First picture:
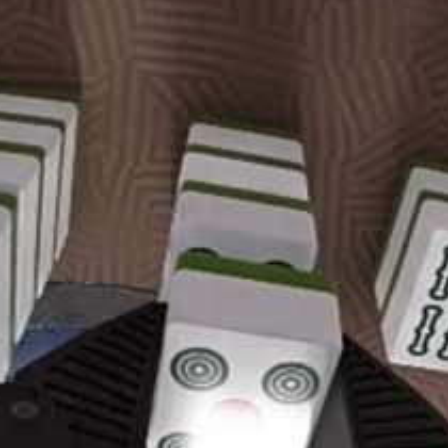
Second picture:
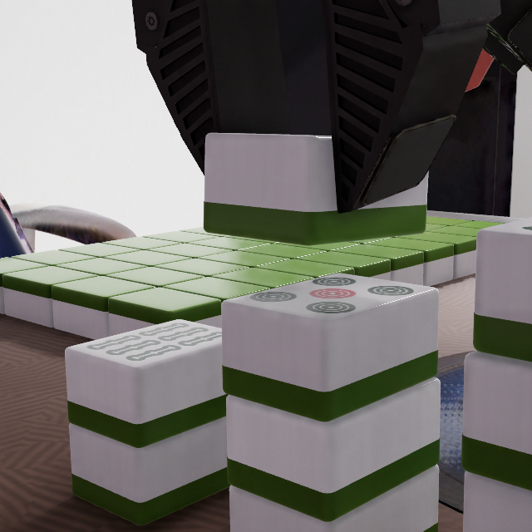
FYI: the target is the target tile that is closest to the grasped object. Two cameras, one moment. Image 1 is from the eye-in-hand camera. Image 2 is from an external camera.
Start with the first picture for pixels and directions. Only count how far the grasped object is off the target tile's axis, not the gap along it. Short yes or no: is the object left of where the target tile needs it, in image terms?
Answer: No
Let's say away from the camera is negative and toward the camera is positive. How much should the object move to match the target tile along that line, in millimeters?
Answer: -2.9 mm
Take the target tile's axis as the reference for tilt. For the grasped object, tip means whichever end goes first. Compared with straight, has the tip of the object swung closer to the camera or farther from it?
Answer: closer
